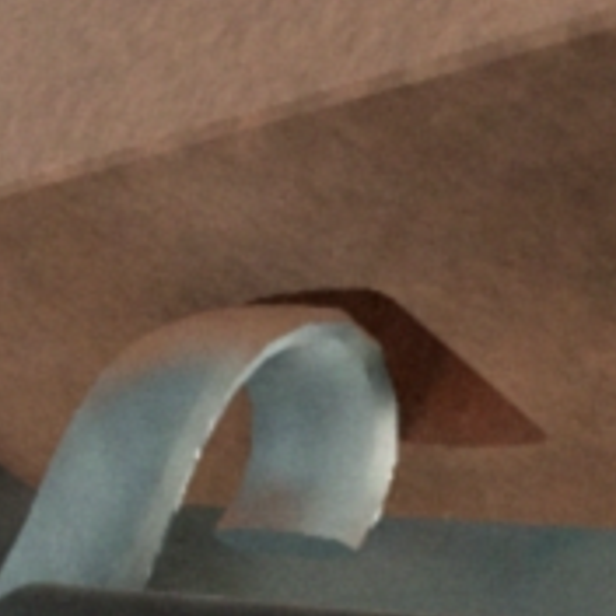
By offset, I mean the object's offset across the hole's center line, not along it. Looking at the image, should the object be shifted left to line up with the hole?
No

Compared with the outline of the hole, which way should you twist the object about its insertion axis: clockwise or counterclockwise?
Twist it counterclockwise.

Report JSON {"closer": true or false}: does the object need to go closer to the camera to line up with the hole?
{"closer": false}

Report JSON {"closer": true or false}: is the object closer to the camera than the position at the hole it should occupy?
{"closer": true}

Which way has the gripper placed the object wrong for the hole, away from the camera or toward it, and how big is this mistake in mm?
Toward the camera, 5.2 mm.
